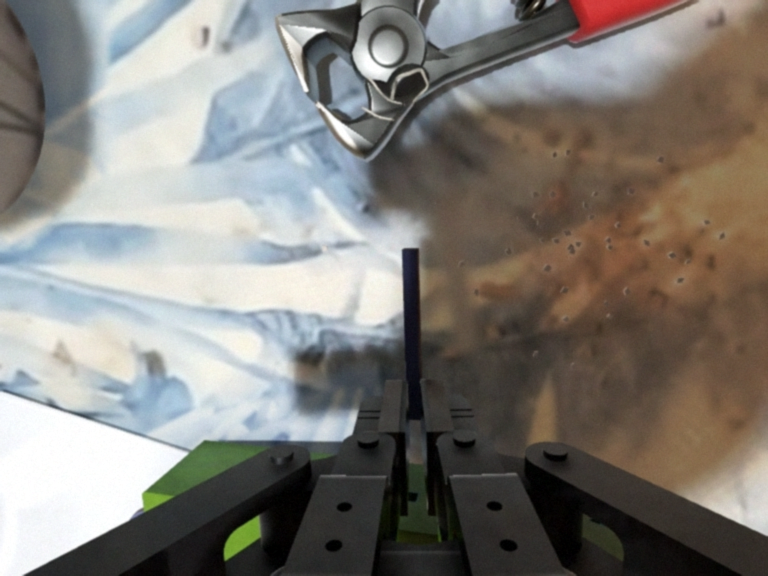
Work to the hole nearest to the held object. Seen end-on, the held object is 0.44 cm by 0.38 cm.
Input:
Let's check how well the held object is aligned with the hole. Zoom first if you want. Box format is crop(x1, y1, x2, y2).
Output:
crop(270, 320, 490, 540)
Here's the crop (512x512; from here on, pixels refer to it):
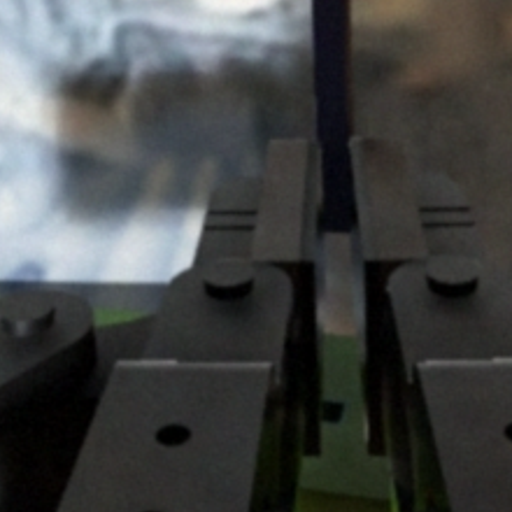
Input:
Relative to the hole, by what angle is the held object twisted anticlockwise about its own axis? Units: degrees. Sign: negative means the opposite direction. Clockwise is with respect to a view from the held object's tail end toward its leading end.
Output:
+1
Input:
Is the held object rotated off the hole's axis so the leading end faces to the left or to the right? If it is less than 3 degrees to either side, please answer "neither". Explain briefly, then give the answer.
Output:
Leading end at (336, 227)
30 mm back along its center line: (330, 7)
If it were straight, that would be at (333, 8)
The difference has a component of 2.6 px to the left
At about 7.93 px/mm, that's 2.6 / 7.93 = 0.3 mm
Its tail end leans asin(0.3 / 30) = 1° that way, so its leading end points to the right
Answer: neither
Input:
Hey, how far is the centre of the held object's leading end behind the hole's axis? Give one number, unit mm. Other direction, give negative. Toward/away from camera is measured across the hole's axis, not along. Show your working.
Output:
Leading end at (336, 227), hole at (323, 410)
Gap along the axis ≈ 25.3 mm
Pushed straight in, it lands at (339, 399)
Its miss has a component of 11.9 px away from the viewer
Scale that way ≈ 4.53 px/mm
Offset = 11.9 / 4.53 = 2.6 mm
Answer: +2.6
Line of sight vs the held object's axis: 64 degrees
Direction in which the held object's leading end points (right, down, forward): [0.04, 0.98, 0.20]
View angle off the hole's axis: 55 degrees
